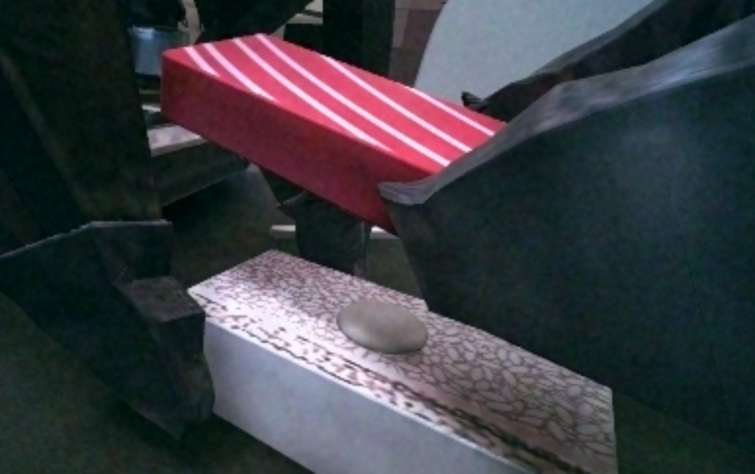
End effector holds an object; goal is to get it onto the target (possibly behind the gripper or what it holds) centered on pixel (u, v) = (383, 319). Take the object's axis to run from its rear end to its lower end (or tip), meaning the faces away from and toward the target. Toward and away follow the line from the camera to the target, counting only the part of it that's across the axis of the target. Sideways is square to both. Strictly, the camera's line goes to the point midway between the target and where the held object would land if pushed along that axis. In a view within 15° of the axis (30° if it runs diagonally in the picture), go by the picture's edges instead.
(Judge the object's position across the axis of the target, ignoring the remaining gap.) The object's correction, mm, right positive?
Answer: 2.9 mm

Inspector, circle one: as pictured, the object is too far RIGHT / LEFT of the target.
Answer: Left

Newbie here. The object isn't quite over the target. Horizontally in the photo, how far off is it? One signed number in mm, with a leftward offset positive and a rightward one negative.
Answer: +2.9 mm

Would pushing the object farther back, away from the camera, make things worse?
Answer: No

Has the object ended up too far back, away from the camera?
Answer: No

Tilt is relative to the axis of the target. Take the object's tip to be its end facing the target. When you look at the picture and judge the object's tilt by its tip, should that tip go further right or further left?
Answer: The tip should go further right.

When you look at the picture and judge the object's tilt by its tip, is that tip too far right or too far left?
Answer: The tip is too far left.

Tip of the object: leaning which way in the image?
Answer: Left

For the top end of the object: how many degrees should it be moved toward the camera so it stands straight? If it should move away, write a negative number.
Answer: -14°

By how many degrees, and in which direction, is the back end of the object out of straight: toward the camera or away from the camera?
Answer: 14°, toward the camera
